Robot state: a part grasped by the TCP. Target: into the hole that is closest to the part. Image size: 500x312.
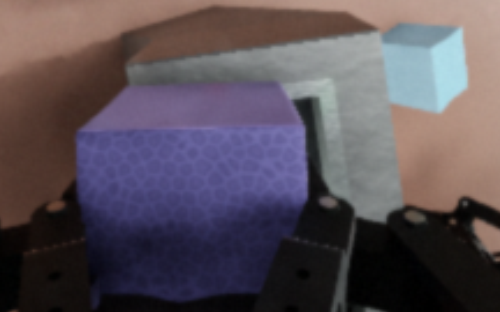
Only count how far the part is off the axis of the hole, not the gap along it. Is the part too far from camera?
No
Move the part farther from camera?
Yes
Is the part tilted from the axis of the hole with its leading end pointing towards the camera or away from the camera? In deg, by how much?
away, 5°
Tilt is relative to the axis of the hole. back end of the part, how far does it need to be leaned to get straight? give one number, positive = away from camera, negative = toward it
+5°
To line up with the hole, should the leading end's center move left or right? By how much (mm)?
right, 19 mm
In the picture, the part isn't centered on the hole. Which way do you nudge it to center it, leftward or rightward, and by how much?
Rightward, 19 mm
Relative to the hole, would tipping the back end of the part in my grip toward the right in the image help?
No
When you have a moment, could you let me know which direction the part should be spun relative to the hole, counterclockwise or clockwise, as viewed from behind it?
Counterclockwise
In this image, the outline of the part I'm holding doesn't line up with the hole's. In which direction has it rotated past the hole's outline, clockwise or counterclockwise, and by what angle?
Clockwise, 6°.
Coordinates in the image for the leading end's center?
(205, 161)
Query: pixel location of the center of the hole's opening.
(251, 183)
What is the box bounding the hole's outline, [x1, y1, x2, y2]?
[161, 95, 342, 265]
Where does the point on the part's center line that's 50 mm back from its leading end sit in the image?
(196, 226)
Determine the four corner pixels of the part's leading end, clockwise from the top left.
(125, 85), (279, 80), (287, 239), (131, 242)
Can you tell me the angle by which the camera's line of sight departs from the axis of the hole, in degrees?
27°
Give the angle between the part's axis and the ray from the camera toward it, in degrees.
20°
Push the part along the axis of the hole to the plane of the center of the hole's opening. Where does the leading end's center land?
(206, 156)
